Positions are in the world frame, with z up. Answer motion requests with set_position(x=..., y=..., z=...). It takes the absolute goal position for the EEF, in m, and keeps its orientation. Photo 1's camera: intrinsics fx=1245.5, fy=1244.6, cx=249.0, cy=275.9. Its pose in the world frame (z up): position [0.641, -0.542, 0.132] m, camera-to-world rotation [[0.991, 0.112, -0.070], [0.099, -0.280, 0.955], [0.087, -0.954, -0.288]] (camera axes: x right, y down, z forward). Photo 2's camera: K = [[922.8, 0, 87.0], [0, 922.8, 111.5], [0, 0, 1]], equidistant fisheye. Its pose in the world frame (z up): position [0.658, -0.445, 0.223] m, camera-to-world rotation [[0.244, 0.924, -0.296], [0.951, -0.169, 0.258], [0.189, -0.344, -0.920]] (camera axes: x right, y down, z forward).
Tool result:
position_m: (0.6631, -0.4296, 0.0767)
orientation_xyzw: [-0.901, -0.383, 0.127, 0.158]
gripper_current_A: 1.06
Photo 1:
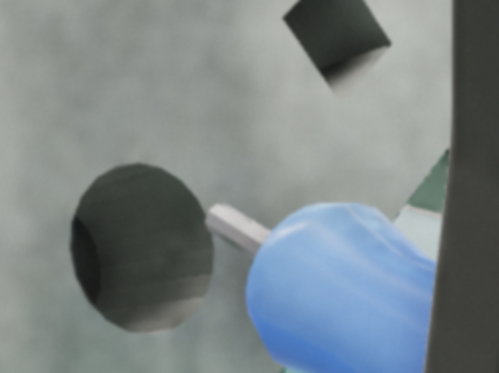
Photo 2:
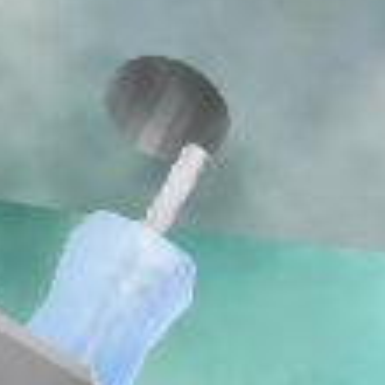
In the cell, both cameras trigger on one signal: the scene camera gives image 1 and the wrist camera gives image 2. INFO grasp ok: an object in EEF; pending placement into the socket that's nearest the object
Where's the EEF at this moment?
(0.6631, -0.4296, 0.0767)

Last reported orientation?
[-0.901, -0.383, 0.127, 0.158]
